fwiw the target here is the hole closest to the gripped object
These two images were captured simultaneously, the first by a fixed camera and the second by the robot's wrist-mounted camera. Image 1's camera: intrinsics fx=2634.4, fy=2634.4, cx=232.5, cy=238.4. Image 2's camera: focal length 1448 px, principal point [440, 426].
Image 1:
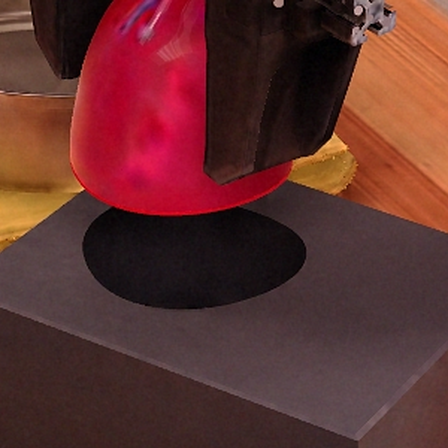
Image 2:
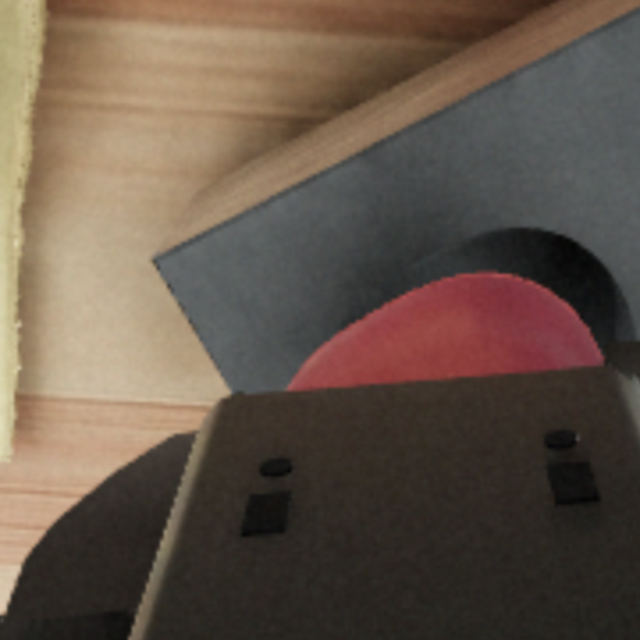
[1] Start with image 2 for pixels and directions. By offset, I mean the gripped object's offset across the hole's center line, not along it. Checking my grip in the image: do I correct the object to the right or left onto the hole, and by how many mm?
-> Right, 5 mm
